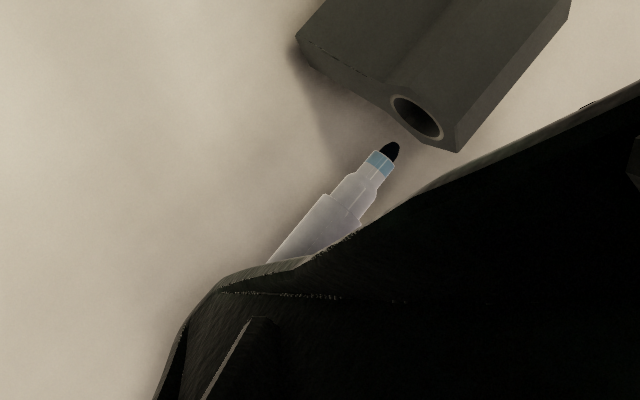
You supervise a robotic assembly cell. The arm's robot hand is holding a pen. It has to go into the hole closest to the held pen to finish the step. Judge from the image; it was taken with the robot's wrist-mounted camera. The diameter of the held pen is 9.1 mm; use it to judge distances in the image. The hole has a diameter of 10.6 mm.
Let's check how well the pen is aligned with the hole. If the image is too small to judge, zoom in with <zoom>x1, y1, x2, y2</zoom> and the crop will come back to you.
<zoom>270, 70, 480, 280</zoom>
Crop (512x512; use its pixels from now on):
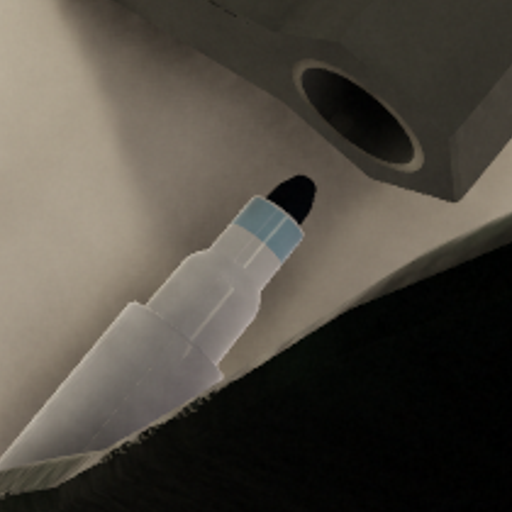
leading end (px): [309, 179]
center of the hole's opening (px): [356, 116]
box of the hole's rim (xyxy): [301, 67, 414, 164]
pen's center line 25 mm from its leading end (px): [103, 429]
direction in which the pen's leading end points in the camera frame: [0.64, -0.76, 0.10]
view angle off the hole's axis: 70°
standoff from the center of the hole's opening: 5 mm
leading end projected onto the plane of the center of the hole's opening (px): [352, 128]
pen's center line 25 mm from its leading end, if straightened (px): [101, 427]
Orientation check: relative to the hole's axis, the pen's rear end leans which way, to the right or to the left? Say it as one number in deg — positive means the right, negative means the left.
0
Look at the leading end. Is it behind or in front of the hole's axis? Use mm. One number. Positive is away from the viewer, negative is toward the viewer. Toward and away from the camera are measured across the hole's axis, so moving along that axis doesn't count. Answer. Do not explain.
2
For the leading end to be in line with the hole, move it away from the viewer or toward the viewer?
toward
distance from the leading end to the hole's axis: 3 mm
